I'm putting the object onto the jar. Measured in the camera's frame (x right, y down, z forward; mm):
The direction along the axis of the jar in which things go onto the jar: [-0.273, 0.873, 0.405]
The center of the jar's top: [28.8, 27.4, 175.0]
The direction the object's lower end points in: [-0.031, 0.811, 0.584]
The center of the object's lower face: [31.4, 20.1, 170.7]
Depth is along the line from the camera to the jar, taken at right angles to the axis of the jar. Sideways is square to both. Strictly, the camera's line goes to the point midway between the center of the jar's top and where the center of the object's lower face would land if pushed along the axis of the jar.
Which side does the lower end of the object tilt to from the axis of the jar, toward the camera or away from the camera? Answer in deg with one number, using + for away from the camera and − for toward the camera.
+15
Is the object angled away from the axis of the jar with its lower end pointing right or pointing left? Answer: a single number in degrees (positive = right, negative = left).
+9
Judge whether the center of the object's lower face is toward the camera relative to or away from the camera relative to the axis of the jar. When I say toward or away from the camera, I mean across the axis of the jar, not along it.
Toward
